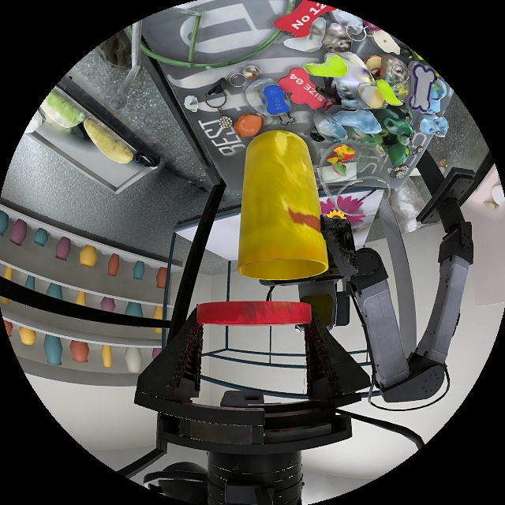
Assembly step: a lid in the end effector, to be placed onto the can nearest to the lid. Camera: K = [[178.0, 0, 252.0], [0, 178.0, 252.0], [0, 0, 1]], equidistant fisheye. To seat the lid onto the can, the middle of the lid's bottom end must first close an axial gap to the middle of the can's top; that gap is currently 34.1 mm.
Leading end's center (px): (254, 309)
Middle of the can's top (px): (282, 271)
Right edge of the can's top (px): (326, 270)
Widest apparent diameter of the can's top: 91 px
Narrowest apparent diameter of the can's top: 21 px
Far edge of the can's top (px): (280, 280)
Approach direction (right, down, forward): [0.02, -0.94, 0.33]
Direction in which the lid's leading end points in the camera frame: [0.00, -0.91, 0.41]
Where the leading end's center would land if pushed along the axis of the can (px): (254, 267)
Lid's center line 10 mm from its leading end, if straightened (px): (253, 321)

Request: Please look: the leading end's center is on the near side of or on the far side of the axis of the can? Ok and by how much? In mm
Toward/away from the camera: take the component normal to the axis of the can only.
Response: Unclear from this view: probably between 24.0 mm to the near side and 8.0 mm to the near side. A closer look or another angle would help.

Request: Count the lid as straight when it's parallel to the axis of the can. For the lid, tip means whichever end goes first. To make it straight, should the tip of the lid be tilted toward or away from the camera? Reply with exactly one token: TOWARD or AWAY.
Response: TOWARD
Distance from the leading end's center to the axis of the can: 29.8 mm
